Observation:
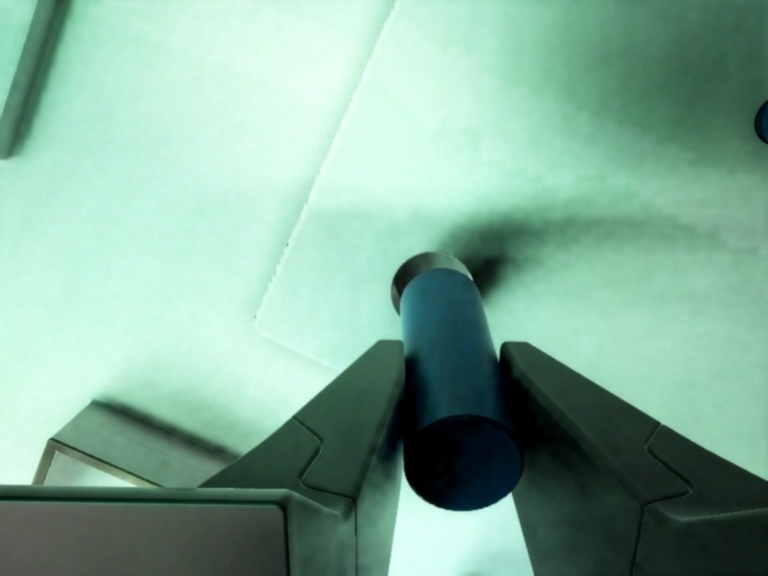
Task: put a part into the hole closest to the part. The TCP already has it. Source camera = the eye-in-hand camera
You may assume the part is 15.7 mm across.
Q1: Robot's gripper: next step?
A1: Swing the part's rear end 10° up in the image, pivoting on its leading end. Shift the part 1 mm left and 1 mm up in the image. Then push it straight in.
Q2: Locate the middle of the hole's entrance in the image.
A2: [432, 292]
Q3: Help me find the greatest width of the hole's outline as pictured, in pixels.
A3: 82
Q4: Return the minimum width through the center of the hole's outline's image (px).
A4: 79
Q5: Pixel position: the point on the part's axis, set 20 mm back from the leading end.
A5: [448, 355]
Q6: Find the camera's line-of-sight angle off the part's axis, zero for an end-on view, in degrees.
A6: 26
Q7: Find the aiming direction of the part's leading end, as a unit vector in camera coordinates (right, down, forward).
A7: [0.01, -0.41, 0.91]
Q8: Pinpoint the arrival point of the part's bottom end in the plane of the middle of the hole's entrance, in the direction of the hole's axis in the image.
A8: [439, 294]
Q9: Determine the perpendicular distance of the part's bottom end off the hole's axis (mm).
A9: 2
